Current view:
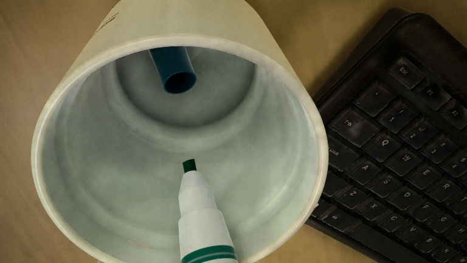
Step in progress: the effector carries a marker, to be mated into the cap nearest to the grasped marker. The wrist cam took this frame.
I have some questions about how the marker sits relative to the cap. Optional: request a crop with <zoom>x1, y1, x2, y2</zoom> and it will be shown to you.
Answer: <zoom>20, 20, 240, 240</zoom>
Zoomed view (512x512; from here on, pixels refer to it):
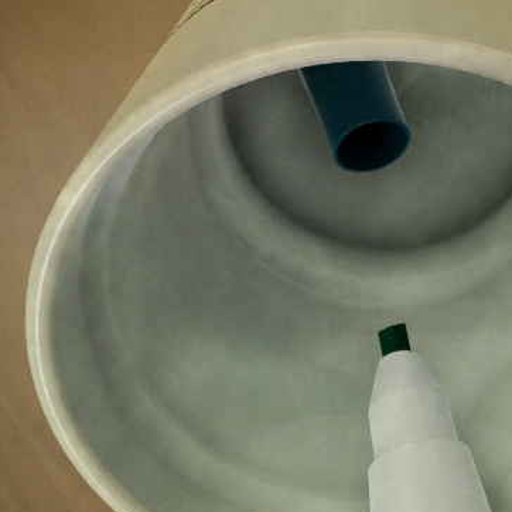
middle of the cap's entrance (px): (372, 146)
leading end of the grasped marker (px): (393, 322)
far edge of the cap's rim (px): (379, 166)
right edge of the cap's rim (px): (406, 134)
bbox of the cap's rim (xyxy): [337, 121, 406, 170]
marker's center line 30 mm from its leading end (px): (429, 498)
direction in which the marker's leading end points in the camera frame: [-0.23, -0.80, 0.55]
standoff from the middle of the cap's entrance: 34.6 mm
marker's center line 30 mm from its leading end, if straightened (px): (454, 494)
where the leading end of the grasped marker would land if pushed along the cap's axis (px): (335, 160)
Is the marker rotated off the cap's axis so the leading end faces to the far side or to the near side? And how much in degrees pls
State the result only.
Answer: far side, 4°
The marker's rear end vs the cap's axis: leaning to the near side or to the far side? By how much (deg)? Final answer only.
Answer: near side, 4°
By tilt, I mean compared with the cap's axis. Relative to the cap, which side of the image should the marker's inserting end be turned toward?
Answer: Left
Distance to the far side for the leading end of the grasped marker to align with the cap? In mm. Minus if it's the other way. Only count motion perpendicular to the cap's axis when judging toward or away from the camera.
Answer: -0.2
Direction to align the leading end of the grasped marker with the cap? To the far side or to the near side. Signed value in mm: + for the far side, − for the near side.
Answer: -0.2
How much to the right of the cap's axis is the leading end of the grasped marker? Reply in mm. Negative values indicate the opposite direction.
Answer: -7.1
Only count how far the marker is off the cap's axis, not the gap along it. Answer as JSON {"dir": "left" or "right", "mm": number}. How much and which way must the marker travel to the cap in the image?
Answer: {"dir": "right", "mm": 7.1}
